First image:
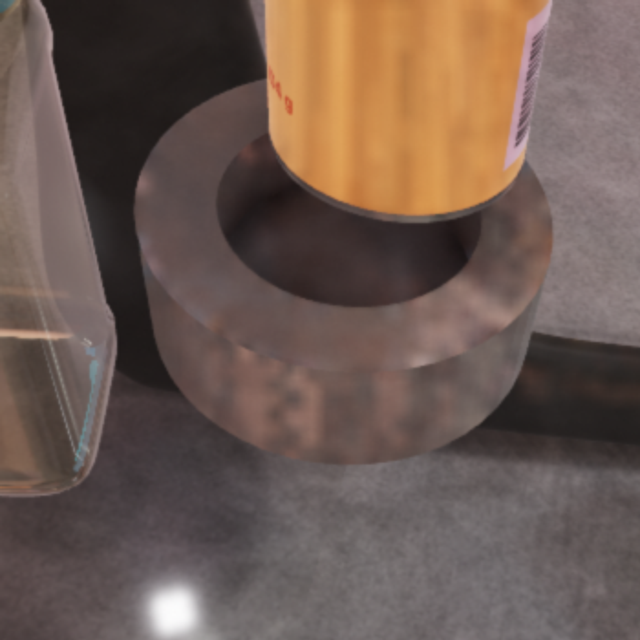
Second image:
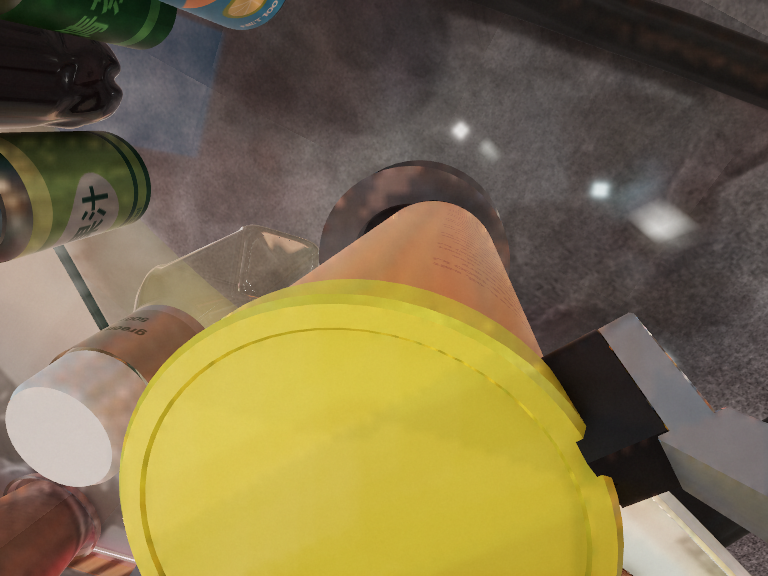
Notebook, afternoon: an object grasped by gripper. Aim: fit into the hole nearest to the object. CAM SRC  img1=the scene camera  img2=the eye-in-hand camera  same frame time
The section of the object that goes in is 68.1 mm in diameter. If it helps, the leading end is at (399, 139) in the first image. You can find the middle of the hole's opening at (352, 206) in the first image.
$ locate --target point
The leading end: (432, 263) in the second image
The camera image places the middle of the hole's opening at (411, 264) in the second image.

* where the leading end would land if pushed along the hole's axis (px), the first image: (395, 186)
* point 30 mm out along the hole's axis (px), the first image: (356, 122)
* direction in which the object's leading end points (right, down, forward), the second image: [0.16, -0.24, 0.96]

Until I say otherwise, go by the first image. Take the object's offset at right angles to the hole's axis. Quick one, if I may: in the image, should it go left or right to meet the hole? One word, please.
left

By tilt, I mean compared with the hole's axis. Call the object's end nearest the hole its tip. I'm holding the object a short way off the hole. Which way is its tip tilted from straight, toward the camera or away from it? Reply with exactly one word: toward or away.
toward

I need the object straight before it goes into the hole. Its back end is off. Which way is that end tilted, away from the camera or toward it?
Away from the camera.
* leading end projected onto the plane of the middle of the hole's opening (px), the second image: (434, 255)
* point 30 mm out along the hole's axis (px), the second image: (404, 280)

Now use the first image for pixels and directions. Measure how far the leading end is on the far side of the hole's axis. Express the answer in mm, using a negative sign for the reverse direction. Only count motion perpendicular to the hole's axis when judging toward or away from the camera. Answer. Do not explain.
10
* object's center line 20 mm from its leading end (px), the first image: (404, 75)
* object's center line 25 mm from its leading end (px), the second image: (429, 273)

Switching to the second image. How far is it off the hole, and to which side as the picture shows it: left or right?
11 mm to the right

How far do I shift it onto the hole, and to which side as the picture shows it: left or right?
11 mm to the left
